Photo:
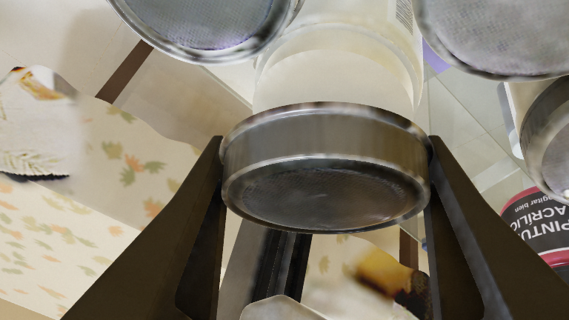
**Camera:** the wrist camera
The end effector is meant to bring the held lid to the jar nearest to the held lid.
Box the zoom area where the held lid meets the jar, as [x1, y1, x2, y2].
[140, 0, 440, 300]
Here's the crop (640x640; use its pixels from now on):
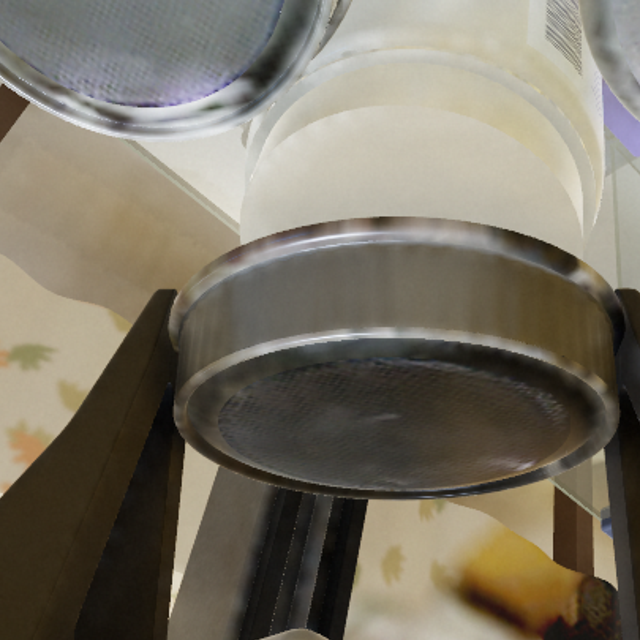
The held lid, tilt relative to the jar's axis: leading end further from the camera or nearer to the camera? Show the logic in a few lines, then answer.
Leading end at [391, 345]
10 mm back along its center line: [391, 402]
If it were straight, that would be at [382, 392]
The difference has a component of 10.4 px further from the camera
At about 4.1 px/mm, that's 10.4 / 4.1 = 2.5 mm
Its rear end leans asin(2.5 / 10) = 14° that way, so its leading end points nearer to the camera
Final answer: Nearer
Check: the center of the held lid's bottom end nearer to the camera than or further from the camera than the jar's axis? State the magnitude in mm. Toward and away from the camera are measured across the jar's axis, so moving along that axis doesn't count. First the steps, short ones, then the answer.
Leading end at [391, 345], jar at [404, 254]
Gap along the axis ≈ 23.1 mm
Pushed straight on, it lands at [408, 251]
Its miss has a component of 3.9 px nearer to the camera
Scale that way ≈ 4.23 px/mm
Offset = 3.9 / 4.23 = 0.9 mm
Final answer: Nearer, 0.9 mm
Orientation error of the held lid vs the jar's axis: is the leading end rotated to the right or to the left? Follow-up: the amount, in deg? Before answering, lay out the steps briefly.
Leading end at [391, 345]
10 mm back along its center line: [391, 402]
If it were straight, that would be at [382, 392]
The difference has a component of 10.7 px to the right
At about 6.5 px/mm, that's 10.7 / 6.5 = 1.6 mm
Its rear end leans asin(1.6 / 10) = 9° that way, so its leading end points to the left
Final answer: Left, 9°
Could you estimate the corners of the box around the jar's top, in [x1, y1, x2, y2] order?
[239, 105, 581, 368]
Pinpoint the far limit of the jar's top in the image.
[384, 366]
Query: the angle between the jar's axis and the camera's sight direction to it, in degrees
42°
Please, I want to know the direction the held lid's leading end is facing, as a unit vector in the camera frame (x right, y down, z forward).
[0.04, -0.89, 0.46]
